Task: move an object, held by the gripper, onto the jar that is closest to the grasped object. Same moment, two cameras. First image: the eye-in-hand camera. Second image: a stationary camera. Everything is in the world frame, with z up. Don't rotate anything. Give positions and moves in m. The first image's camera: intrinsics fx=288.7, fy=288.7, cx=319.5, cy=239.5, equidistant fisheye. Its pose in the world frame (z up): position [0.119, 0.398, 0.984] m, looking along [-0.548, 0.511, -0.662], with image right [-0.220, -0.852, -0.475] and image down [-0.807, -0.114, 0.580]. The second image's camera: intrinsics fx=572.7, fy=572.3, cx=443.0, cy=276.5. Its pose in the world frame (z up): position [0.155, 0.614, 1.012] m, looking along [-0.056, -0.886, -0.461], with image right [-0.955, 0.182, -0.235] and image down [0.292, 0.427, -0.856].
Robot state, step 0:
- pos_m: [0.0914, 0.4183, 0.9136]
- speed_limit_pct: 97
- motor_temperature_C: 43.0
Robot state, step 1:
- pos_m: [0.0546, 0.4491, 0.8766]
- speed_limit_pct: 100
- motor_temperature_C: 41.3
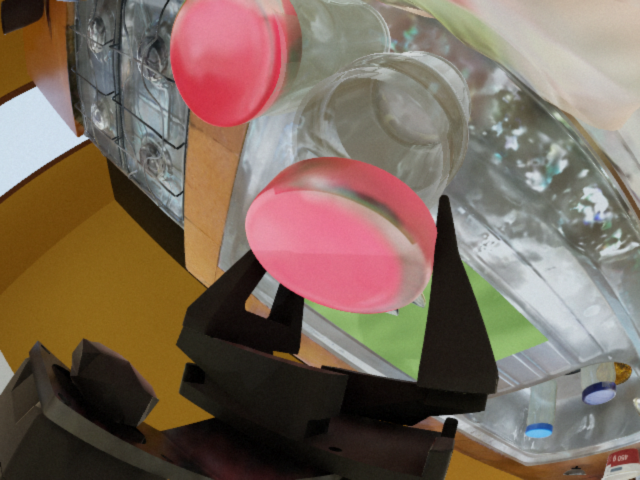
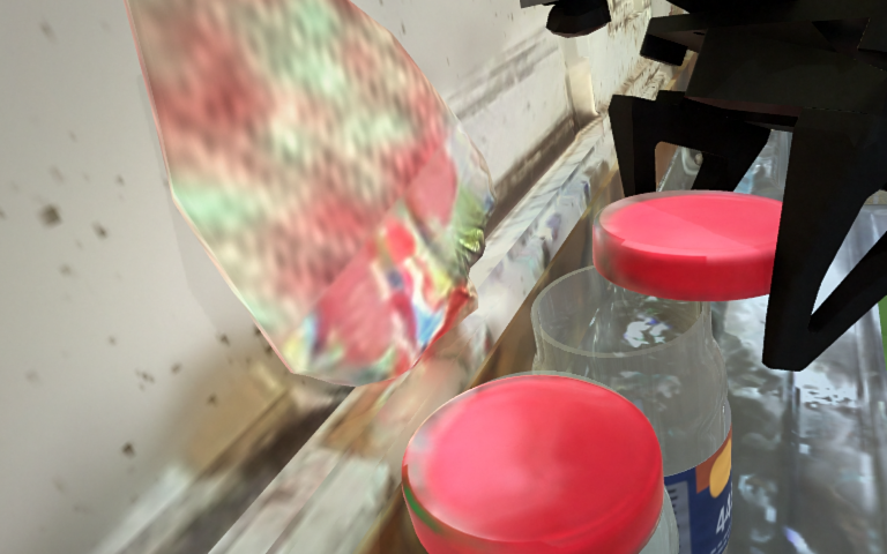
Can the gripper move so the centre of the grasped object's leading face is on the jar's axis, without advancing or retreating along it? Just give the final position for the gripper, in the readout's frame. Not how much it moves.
[0.0815, 0.4423, 0.8766]
